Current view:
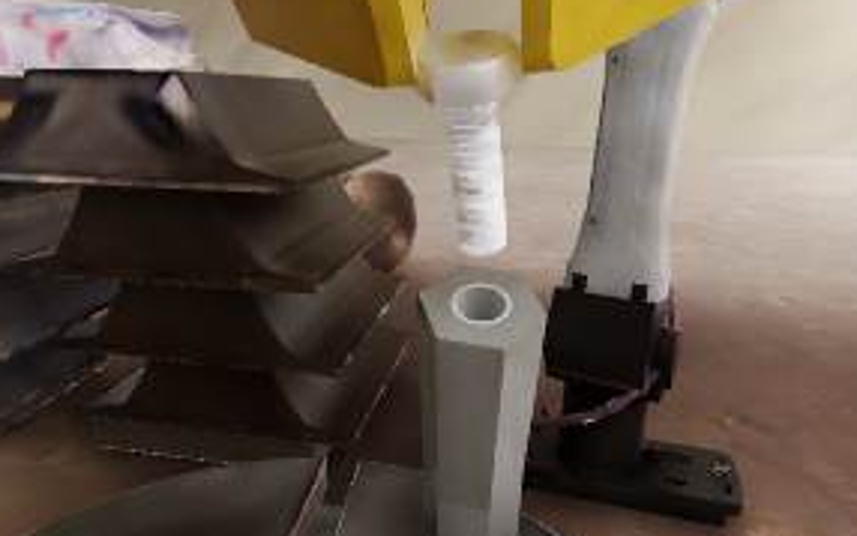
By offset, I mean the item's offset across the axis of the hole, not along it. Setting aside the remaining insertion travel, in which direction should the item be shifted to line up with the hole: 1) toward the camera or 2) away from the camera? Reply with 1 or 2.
1
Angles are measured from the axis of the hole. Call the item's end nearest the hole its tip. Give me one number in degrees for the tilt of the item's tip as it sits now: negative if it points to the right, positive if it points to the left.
-7°
